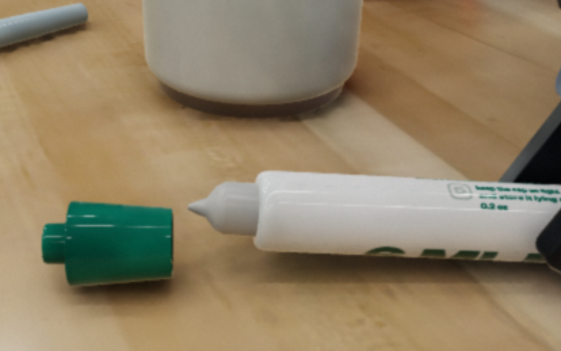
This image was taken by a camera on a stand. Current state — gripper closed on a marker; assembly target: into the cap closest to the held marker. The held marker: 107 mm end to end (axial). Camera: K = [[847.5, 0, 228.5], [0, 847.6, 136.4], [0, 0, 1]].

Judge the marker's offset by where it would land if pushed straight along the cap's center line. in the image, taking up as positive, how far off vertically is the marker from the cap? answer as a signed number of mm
+7.8 mm
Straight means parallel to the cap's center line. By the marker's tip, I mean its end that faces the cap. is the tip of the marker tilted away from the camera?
no
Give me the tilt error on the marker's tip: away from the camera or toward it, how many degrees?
Toward the camera, 3°
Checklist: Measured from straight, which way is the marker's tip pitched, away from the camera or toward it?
The tip is pitched 3° toward the camera.
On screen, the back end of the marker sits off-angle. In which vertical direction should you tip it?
Up
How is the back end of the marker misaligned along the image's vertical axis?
Tilted down
